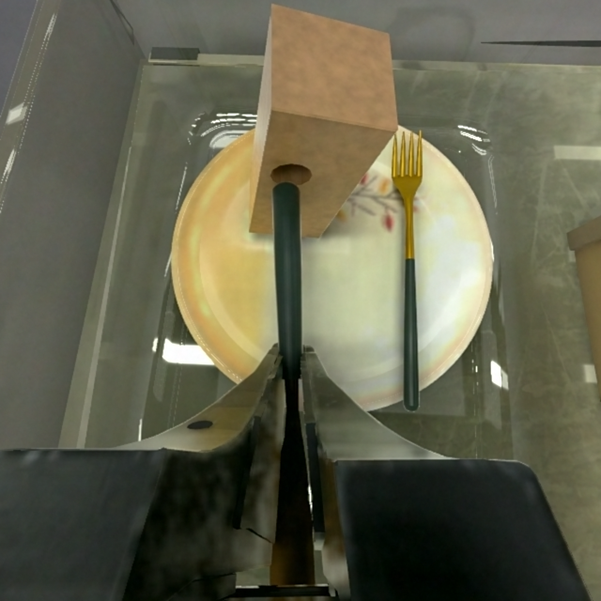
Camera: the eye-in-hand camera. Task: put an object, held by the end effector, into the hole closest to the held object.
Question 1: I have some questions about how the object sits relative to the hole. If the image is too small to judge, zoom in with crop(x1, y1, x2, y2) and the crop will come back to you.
crop(210, 140, 340, 270)
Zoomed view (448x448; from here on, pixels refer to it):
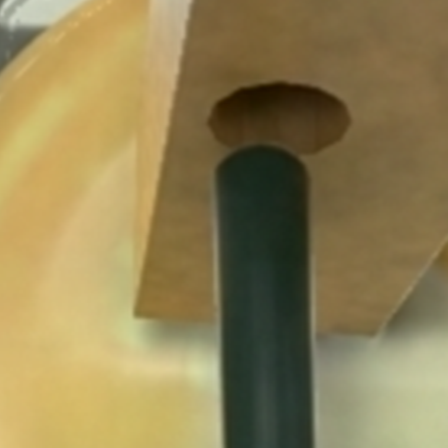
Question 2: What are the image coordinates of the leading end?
(260, 154)
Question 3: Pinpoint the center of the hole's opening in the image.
(279, 122)
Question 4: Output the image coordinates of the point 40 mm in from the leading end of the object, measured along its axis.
(268, 426)
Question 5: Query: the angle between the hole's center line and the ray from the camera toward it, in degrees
56.0 degrees
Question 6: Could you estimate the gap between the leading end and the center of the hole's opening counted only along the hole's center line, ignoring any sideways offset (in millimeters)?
1 mm
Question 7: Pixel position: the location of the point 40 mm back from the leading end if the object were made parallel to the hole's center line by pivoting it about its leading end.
(262, 429)
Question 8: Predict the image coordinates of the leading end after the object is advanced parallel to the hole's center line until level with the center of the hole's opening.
(260, 149)
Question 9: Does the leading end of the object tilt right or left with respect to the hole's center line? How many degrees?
Left, 1.0 degrees
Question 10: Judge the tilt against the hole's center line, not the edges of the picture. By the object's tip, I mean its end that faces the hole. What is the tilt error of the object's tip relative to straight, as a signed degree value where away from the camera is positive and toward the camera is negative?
+1.8°
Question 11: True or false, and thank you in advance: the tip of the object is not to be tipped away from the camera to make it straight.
True
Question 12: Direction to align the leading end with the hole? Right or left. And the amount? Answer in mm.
Right, 3 mm
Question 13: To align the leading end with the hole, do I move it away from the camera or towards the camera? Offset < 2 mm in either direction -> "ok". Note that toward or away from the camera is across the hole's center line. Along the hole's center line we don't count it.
Towards
